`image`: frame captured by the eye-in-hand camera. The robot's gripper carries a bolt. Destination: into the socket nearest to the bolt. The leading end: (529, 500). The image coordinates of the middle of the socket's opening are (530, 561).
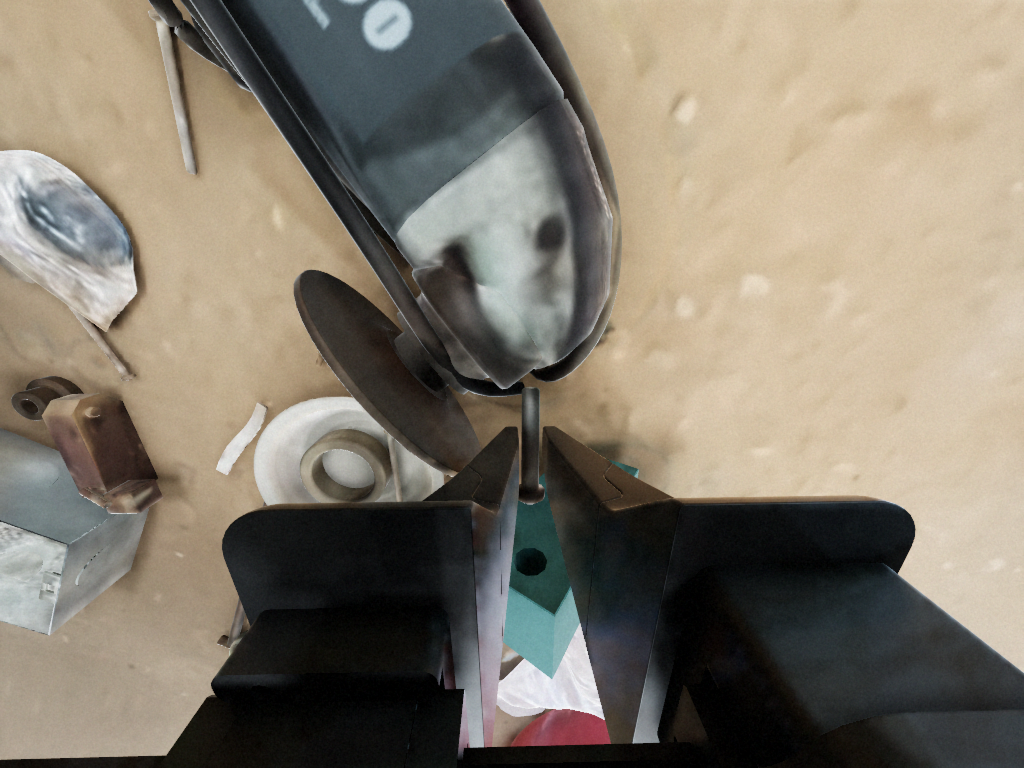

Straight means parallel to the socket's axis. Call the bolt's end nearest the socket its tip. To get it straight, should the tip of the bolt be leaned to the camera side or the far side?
Lean it 12° to the far side.
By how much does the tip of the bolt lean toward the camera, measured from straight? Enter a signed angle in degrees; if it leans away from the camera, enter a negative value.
12°
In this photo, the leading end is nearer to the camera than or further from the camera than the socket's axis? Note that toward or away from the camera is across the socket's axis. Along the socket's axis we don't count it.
Nearer
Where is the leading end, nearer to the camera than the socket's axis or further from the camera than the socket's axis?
Nearer
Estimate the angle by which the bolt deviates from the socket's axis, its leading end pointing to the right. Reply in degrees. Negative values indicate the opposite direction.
0
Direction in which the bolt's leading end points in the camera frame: [0.00, 0.99, 0.14]
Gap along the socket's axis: 32.1 mm
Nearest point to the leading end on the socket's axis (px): (530, 492)
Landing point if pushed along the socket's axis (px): (529, 569)
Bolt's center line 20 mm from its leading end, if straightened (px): (530, 449)
